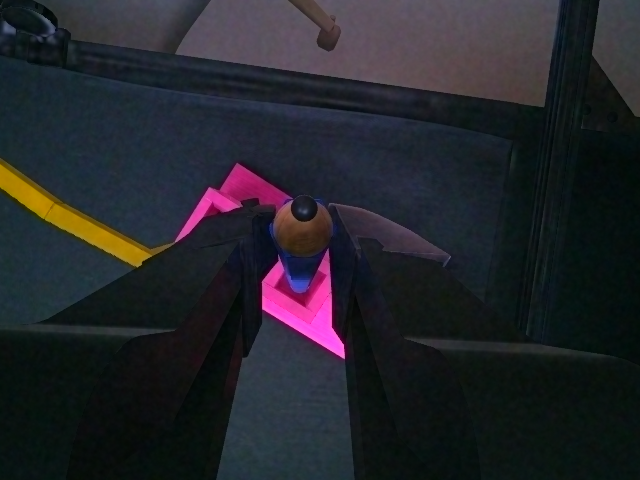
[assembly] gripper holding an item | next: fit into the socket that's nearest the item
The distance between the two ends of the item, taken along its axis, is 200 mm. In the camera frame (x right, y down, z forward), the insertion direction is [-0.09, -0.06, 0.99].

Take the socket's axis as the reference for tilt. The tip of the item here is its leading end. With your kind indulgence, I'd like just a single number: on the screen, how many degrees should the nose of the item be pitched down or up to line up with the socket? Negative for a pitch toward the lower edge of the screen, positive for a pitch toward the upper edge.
+11°

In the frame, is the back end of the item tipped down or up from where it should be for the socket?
up

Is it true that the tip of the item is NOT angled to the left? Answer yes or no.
yes
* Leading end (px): [300, 283]
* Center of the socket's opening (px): [300, 281]
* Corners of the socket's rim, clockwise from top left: [294, 256], [325, 275], [305, 306], [274, 287]
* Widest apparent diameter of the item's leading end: 20 px
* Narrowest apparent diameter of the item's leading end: 20 px
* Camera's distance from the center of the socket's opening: 26.5 cm
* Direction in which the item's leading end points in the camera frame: [-0.04, 0.14, 0.99]
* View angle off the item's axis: 3°

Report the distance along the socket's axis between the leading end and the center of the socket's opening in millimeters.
Can't tell exactly from nearly end-on: roughly 0 to 12 mm. A look from the side would settle it.
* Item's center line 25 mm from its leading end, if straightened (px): [302, 290]
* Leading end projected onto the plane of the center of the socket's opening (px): [299, 282]
